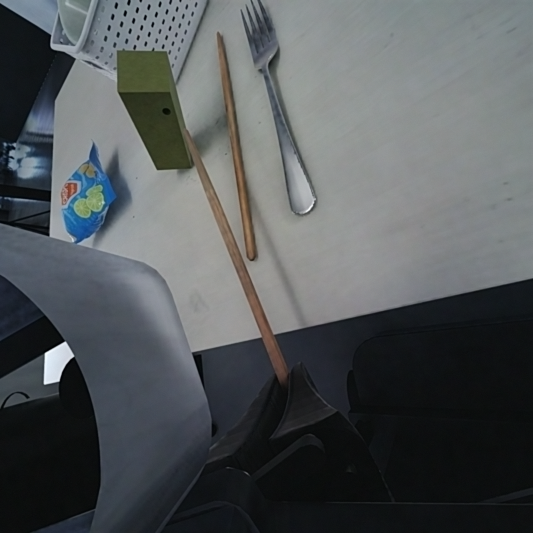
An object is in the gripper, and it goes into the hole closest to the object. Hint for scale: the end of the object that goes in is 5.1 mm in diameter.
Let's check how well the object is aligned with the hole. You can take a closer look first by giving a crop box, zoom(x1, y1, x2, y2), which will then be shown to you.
zoom(130, 80, 230, 180)
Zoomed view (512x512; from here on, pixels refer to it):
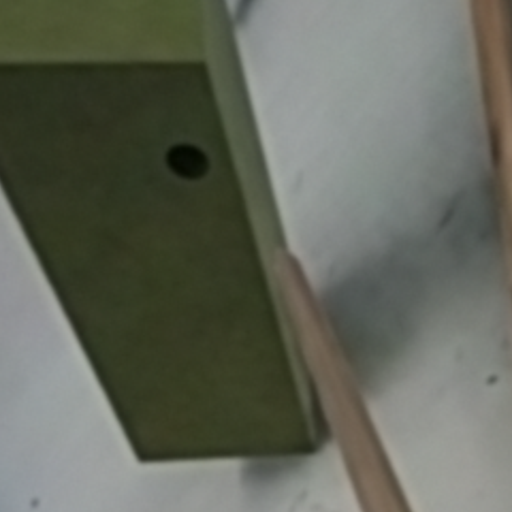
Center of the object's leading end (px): (281, 250)
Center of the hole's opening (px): (188, 162)
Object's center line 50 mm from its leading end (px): (384, 506)
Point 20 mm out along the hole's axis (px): (195, 272)
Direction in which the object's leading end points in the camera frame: [-0.38, -0.87, 0.31]
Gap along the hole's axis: 17.5 mm
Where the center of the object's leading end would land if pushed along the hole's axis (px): (273, 155)

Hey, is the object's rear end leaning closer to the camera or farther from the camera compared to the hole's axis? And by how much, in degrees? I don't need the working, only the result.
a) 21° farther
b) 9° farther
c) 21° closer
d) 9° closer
d

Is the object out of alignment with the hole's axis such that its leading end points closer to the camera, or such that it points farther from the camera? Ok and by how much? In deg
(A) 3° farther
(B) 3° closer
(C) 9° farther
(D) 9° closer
C

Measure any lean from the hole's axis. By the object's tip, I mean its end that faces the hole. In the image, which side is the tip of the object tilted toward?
Left

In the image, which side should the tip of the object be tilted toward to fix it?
Right
